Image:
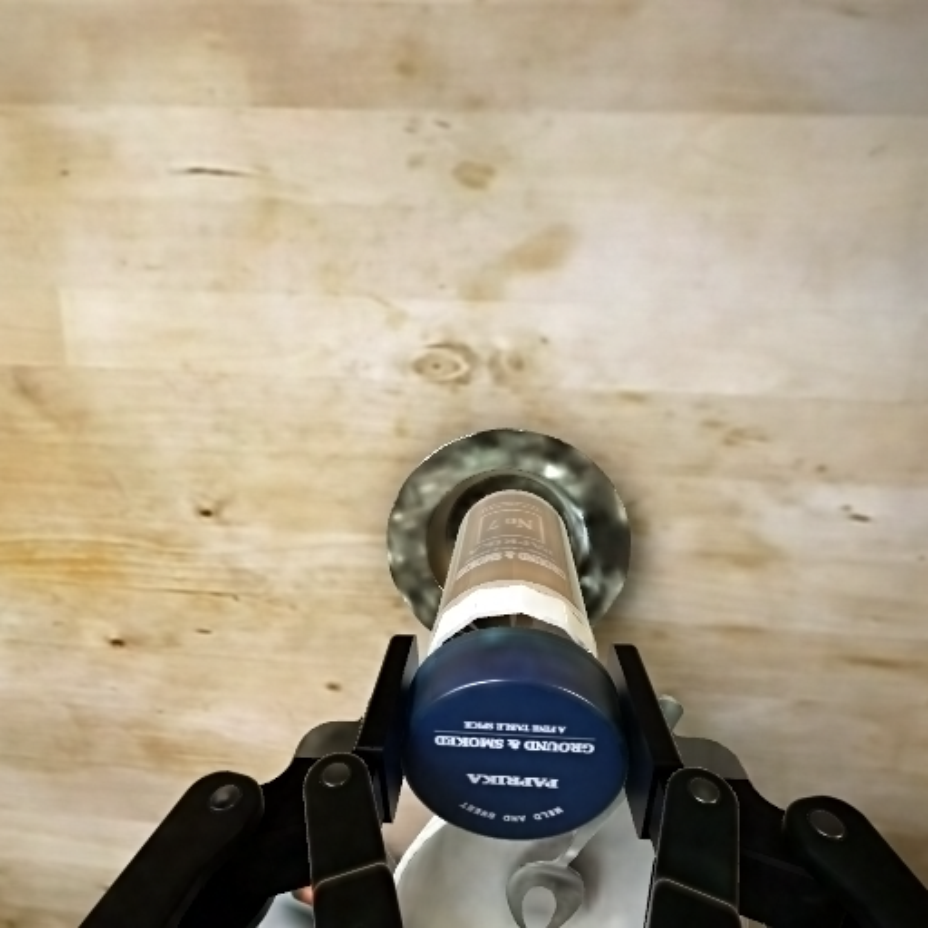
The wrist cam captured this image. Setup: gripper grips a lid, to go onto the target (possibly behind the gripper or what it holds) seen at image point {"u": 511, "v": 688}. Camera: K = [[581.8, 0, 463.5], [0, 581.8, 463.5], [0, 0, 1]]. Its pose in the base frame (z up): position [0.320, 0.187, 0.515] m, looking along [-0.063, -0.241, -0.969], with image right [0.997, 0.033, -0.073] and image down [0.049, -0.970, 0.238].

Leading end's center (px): (512, 710)
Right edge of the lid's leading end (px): (619, 712)
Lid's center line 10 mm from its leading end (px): (512, 744)
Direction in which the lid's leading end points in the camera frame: [0.07, -0.40, 0.91]
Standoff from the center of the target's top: 6.2 mm
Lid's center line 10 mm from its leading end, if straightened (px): (512, 738)
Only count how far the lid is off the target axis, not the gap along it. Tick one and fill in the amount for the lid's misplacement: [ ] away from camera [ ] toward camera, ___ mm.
Away from camera, 1.8 mm
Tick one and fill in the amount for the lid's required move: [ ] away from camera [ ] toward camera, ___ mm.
Toward camera, 1.8 mm
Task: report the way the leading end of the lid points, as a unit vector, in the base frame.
[-0.01, 0.17, -0.98]
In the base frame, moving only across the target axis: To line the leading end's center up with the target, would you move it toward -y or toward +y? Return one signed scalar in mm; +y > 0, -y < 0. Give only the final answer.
1.8
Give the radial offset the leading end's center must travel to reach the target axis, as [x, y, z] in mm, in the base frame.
[-0.2, 1.8, 0.0]
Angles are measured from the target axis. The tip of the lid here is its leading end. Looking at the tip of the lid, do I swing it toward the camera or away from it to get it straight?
Away
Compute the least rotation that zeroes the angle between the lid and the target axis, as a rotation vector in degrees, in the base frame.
[-10, -1, 0]
